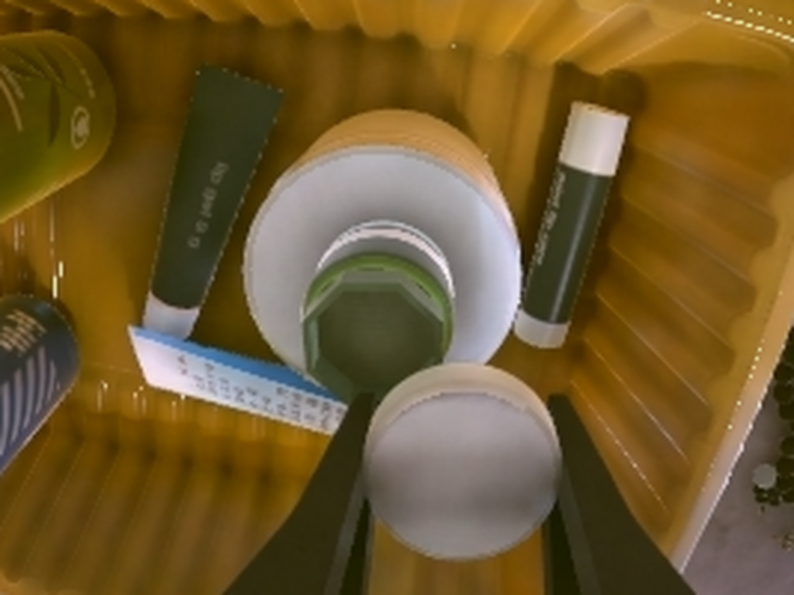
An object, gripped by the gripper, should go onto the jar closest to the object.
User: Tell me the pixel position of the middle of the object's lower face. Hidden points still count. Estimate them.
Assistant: (461, 452)
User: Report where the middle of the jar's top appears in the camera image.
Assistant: (372, 349)
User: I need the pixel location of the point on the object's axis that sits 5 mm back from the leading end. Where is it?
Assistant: (461, 465)
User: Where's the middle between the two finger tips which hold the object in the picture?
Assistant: (461, 412)
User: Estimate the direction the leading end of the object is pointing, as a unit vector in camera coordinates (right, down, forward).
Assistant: [0.10, -0.19, 0.98]
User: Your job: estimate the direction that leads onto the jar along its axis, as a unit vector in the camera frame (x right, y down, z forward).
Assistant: [0.09, -0.37, 0.92]
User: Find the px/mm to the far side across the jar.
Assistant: 5.0
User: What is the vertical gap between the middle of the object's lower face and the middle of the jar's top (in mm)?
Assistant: 14.2 mm
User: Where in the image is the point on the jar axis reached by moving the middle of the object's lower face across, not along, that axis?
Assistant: (364, 389)
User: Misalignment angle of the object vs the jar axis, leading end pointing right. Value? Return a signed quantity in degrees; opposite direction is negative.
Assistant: 1
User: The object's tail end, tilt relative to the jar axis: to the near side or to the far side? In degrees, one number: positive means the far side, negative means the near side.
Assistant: -11
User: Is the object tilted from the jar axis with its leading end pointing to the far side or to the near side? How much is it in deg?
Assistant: far side, 11 degrees
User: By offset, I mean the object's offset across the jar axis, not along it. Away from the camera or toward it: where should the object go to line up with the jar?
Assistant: Toward it
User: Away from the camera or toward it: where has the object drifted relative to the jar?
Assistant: Away from it
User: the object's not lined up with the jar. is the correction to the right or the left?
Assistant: to the left
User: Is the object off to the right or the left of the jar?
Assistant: It's off to the right.
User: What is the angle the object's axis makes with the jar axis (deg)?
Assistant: 11 degrees
